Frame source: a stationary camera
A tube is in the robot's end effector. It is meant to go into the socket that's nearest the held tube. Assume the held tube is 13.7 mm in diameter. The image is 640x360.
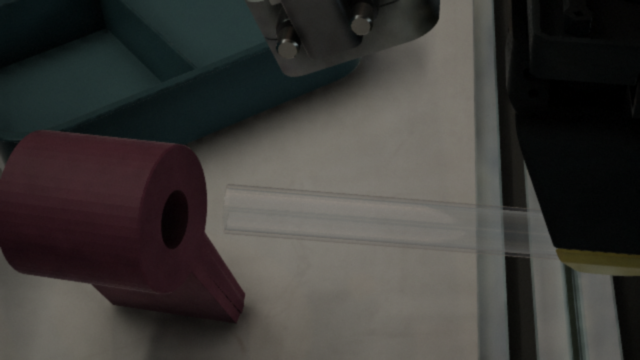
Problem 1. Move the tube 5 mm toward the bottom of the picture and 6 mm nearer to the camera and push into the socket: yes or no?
No. Tilt the tube's back end 2 degrees toward the bottom of the picture and 17 degrees nearer to the camera, pivoting on its leading end. Then make that move, and push it straight in.

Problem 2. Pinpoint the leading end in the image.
(225, 208)

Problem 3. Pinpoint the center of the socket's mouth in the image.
(175, 219)

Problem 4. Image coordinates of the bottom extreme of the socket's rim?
(171, 249)

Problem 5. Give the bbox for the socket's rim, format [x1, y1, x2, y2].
[161, 189, 188, 249]

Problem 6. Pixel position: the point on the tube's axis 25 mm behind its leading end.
(316, 216)

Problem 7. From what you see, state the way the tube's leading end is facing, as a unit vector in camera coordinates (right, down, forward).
[-1.00, -0.08, 0.06]

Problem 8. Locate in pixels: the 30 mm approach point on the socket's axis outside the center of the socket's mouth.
(276, 232)

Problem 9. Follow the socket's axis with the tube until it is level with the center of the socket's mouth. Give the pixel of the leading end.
(186, 204)

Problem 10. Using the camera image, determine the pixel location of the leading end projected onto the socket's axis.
(214, 224)

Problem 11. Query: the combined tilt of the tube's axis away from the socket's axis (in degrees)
17
